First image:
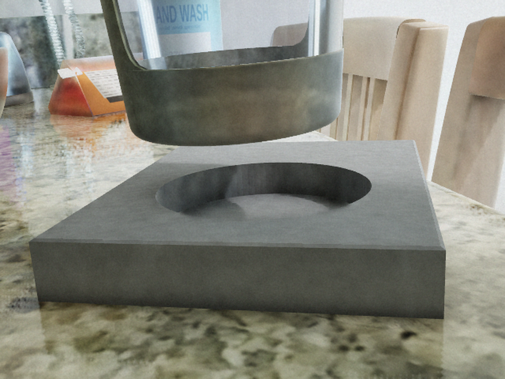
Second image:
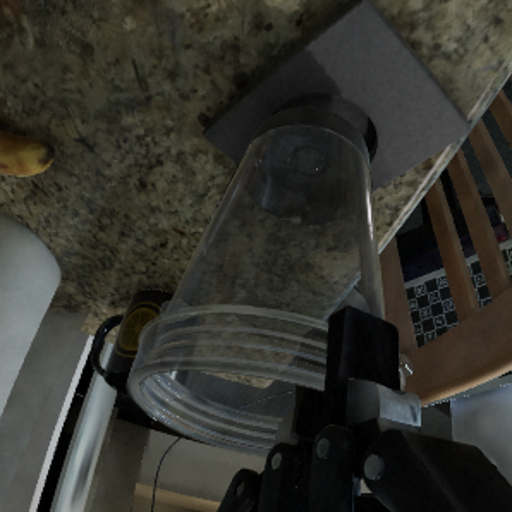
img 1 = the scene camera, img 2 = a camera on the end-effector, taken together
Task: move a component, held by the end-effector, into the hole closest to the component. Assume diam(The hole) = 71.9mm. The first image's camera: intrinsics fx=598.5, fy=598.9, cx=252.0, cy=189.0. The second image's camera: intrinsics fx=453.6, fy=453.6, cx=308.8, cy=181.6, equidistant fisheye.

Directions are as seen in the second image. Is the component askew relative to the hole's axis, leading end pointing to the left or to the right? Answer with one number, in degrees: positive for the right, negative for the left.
2
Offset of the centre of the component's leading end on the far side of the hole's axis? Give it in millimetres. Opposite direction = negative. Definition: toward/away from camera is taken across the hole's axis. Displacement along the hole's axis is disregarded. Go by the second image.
-6
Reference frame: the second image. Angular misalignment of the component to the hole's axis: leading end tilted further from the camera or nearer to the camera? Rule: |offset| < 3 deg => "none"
none
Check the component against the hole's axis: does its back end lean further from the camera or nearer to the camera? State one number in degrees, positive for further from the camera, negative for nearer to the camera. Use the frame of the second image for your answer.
1
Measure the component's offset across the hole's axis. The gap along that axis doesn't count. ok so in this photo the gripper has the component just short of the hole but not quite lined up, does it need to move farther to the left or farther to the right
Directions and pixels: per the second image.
farther to the right
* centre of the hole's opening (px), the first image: [262, 186]
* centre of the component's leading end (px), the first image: [236, 124]
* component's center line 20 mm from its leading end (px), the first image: [230, 63]
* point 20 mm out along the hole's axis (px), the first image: [259, 127]
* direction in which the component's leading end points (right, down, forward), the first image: [0.08, 0.95, 0.29]
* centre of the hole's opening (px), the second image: [320, 143]
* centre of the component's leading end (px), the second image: [309, 154]
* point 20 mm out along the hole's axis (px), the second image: [318, 162]
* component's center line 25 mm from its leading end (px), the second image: [304, 182]
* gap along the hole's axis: 21 mm
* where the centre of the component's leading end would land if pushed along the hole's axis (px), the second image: [312, 134]
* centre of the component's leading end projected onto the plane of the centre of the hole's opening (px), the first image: [240, 185]
